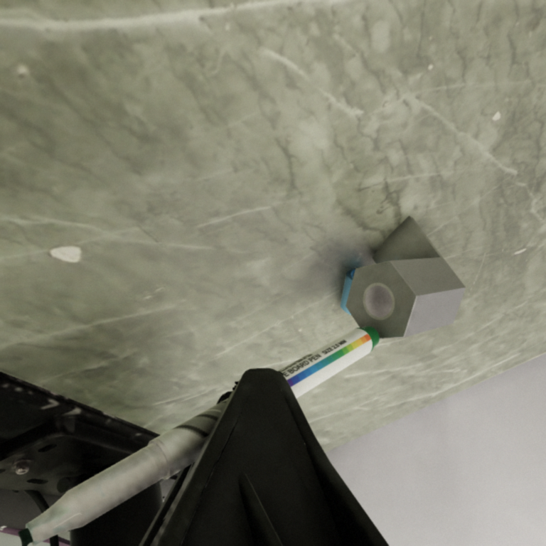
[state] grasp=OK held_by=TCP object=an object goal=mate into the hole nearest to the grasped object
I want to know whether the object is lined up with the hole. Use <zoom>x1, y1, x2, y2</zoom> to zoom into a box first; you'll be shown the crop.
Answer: <zoom>250, 260, 400, 410</zoom>
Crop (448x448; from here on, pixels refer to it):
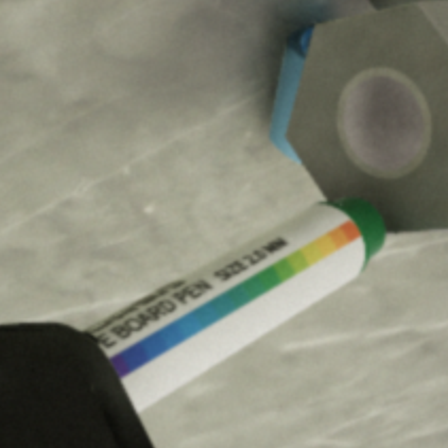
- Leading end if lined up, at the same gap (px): (374, 124)
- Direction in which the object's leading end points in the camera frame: [0.68, -0.20, 0.70]
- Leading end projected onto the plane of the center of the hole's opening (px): (366, 224)
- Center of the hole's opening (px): (382, 123)
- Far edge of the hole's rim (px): (345, 132)
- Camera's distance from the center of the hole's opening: 18.1 cm
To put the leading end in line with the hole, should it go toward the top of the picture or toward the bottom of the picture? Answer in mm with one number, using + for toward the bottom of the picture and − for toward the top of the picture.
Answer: -13
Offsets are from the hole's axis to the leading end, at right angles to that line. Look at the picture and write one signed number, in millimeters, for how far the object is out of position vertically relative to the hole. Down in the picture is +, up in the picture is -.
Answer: +13 mm
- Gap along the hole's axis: 2 mm
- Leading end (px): (358, 226)
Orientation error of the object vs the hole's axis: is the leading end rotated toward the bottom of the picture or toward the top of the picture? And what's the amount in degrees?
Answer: 9 deg up
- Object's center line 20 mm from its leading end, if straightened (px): (264, 250)
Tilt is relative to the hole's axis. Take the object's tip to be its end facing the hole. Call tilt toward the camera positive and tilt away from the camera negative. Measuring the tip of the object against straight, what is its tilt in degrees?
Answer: -2°
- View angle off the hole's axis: 35 deg
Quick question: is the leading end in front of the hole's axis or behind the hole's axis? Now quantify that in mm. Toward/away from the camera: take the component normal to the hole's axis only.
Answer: 7 mm behind
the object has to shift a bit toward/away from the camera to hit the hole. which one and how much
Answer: toward, 7 mm
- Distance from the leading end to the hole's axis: 14 mm
